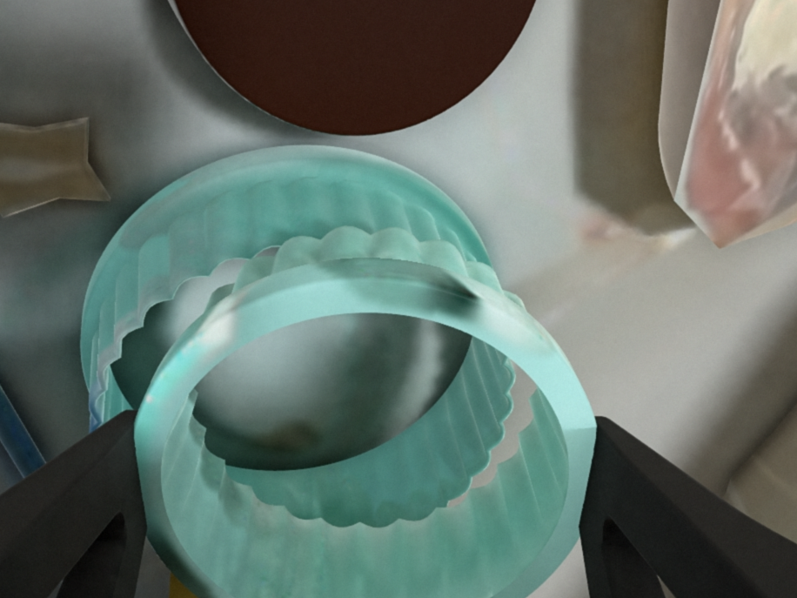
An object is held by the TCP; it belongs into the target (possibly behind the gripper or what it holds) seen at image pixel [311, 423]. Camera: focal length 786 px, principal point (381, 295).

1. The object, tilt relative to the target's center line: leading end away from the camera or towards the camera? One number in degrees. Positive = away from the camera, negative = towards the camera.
4

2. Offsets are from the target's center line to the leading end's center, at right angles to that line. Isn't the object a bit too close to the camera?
Yes

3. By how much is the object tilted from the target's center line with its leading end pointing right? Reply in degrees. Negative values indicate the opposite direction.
8

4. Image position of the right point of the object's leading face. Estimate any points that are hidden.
(548, 370)

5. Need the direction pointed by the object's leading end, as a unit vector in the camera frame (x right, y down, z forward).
[-0.03, -0.47, 0.88]

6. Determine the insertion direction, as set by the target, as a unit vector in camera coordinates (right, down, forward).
[-0.18, -0.50, 0.85]

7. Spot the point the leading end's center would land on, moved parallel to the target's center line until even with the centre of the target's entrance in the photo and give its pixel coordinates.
(354, 354)

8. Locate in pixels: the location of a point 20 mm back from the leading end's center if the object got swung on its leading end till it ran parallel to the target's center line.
(385, 475)
